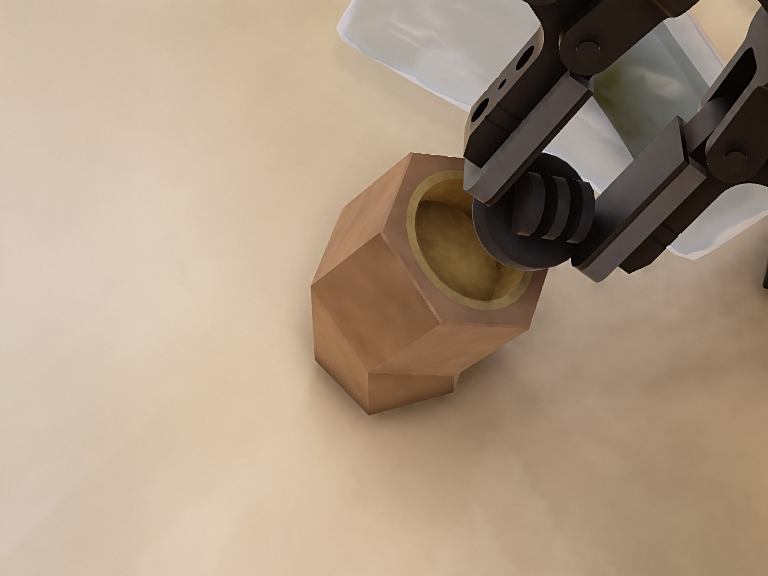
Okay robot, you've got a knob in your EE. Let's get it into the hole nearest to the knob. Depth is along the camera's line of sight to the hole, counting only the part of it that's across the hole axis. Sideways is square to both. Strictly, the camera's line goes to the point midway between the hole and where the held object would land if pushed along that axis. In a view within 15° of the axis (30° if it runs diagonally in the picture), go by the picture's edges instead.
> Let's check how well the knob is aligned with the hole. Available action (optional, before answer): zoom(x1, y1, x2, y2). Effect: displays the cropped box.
zoom(370, 70, 670, 370)
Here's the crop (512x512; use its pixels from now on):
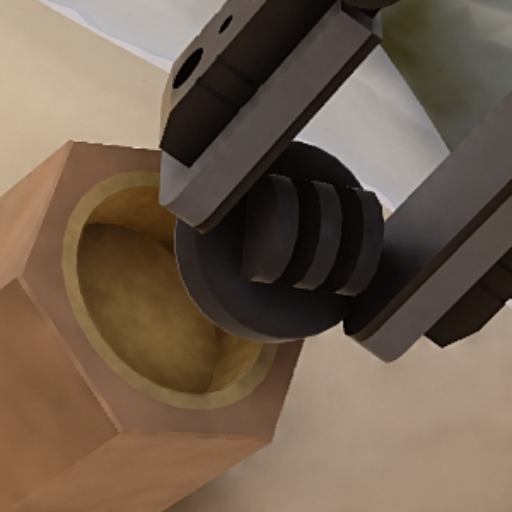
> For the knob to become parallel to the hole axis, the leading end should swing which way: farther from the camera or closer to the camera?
Closer
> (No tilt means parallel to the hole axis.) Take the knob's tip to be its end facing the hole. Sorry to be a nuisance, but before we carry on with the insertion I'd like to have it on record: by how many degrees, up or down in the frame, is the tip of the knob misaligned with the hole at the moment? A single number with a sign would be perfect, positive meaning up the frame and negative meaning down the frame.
+9°
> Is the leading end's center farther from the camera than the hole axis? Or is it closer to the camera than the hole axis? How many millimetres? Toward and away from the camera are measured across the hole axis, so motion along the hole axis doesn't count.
9.9 mm farther
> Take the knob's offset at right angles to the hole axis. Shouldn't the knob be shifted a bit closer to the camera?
Yes
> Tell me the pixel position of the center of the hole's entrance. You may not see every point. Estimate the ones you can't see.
(173,288)
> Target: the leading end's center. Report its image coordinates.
(263,245)
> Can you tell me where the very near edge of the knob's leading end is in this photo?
(185,293)
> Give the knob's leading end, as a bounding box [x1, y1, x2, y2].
[172, 146, 351, 343]
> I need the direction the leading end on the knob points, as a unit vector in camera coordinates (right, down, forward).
[-0.36, 0.07, 0.93]
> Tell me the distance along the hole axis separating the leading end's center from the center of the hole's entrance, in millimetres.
9.0
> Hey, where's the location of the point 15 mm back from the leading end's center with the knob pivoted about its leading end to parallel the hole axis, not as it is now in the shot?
(326,199)
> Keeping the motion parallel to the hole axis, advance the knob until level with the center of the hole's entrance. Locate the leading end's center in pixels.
(226,271)
